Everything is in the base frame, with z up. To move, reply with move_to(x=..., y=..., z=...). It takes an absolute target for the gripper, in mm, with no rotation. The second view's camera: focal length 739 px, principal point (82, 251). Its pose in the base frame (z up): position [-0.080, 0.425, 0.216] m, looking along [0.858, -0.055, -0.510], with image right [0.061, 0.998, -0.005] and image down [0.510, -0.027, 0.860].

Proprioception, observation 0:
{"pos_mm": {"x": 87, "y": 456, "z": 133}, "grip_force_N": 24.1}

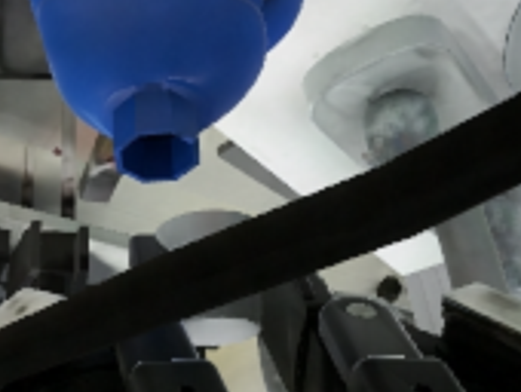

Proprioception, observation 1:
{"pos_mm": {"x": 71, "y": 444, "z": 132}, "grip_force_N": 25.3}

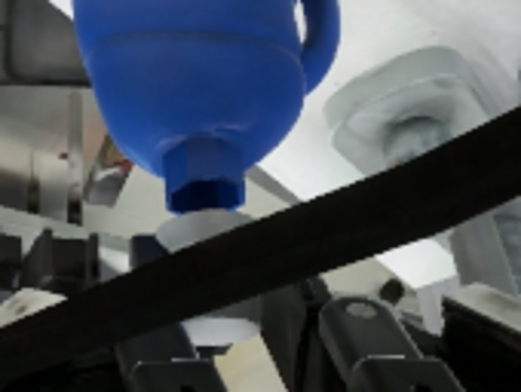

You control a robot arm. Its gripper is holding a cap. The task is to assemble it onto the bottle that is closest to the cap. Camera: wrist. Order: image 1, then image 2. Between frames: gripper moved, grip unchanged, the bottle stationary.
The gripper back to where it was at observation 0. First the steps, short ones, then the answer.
Now at {"x": 71, "y": 444, "z": 132}
Move by {"x": 16, "y": 12, "z": 1}
x: 71 + 16 = 87
y: 444 + 12 = 456
z: 132 + 1 = 133
Answer: move_to(x=87, y=456, z=133)
